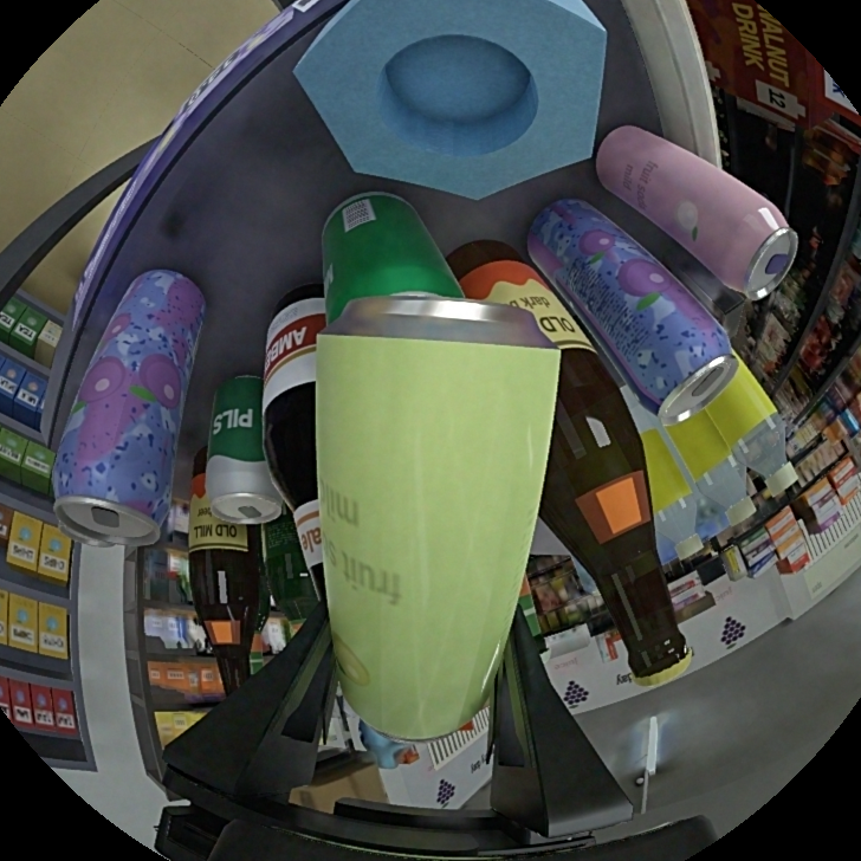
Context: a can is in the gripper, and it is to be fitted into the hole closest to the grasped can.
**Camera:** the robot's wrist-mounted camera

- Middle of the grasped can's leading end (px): x=440, y=305
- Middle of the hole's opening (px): x=456, y=102
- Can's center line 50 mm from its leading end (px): x=428, y=498
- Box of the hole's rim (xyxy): [374, 34, 538, 156]
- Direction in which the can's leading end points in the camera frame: [0.06, -0.98, -0.20]
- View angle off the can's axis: 86°
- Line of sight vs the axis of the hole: 33°
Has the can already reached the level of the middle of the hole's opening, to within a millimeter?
No
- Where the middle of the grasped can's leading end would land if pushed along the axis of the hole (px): x=453, y=100
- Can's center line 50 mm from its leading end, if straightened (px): x=425, y=519
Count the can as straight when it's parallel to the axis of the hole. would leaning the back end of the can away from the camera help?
no
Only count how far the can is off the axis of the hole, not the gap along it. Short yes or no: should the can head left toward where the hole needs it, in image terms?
No
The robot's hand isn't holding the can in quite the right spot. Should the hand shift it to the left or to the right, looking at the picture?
It should shift it to the right.
